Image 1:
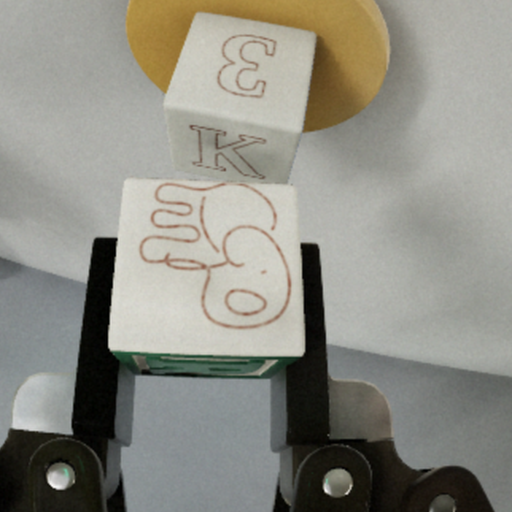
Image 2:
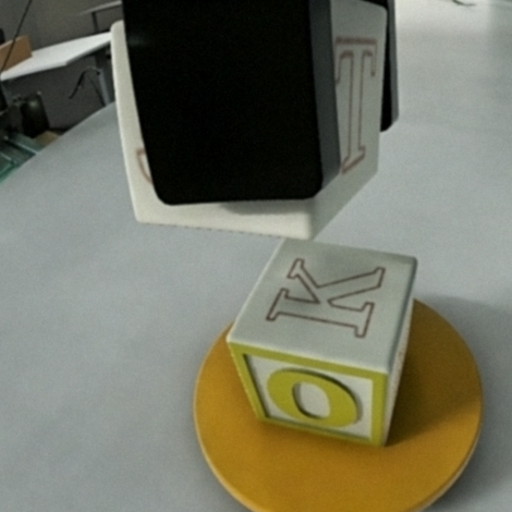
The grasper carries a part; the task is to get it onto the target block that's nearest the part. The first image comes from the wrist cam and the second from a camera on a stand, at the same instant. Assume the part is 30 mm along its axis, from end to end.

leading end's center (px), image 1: [207, 215]
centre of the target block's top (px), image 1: [229, 153]
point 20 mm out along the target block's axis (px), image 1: [209, 231]
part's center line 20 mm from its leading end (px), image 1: [204, 313]
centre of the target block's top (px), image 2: [328, 292]
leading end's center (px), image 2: [264, 194]
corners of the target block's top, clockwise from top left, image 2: [282, 233], [419, 254], [391, 373], [222, 339]
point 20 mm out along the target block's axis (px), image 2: [322, 202]
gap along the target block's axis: 20.5 mm
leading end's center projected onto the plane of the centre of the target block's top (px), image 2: [279, 285]
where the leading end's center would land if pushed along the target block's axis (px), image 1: [229, 130]
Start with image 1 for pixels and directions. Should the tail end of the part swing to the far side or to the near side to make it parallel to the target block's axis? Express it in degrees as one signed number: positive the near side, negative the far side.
-4
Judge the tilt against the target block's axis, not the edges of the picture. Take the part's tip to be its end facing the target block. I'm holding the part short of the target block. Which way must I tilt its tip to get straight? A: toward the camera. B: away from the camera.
A
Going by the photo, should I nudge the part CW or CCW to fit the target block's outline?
Nudge it 3° CCW.
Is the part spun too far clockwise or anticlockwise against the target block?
clockwise
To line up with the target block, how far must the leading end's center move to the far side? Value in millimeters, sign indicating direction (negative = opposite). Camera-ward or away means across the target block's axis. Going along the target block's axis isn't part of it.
9.7
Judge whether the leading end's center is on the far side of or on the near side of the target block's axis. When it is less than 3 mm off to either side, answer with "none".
near side
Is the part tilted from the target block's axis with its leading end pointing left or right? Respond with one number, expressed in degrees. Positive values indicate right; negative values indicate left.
-12
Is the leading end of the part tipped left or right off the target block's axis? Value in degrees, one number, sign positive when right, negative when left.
-12
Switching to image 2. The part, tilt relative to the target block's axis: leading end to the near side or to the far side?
near side
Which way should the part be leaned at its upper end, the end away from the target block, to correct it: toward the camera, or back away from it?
Toward the camera
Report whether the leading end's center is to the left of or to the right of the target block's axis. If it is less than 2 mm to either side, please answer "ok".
left
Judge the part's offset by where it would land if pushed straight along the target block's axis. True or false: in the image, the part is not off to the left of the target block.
False
